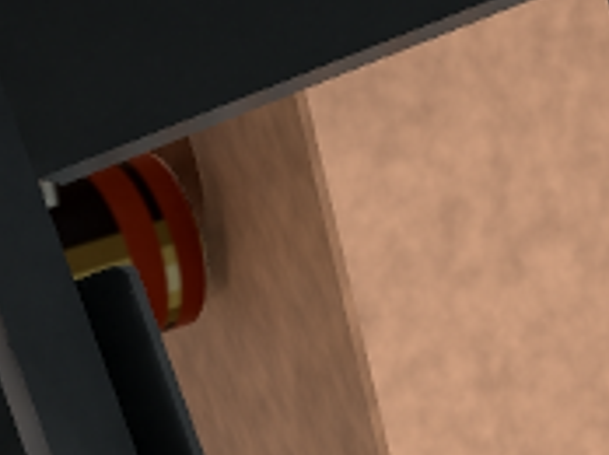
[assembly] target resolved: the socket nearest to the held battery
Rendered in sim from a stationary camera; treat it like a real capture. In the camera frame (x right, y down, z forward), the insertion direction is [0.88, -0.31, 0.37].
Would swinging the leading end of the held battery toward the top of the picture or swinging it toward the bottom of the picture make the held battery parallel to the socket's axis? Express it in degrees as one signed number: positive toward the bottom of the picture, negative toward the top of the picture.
0
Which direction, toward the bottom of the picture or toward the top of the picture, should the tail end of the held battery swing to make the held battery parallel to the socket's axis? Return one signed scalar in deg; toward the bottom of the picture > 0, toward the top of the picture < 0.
0
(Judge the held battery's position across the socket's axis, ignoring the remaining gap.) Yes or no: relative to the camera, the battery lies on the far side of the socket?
No
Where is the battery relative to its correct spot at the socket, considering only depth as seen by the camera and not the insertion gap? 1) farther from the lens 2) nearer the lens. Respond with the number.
2
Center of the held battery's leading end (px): (172, 234)
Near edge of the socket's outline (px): (193, 152)
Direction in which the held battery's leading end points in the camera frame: [0.88, -0.31, 0.36]
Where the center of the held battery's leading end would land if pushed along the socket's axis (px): (192, 227)
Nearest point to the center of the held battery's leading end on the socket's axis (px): (136, 170)
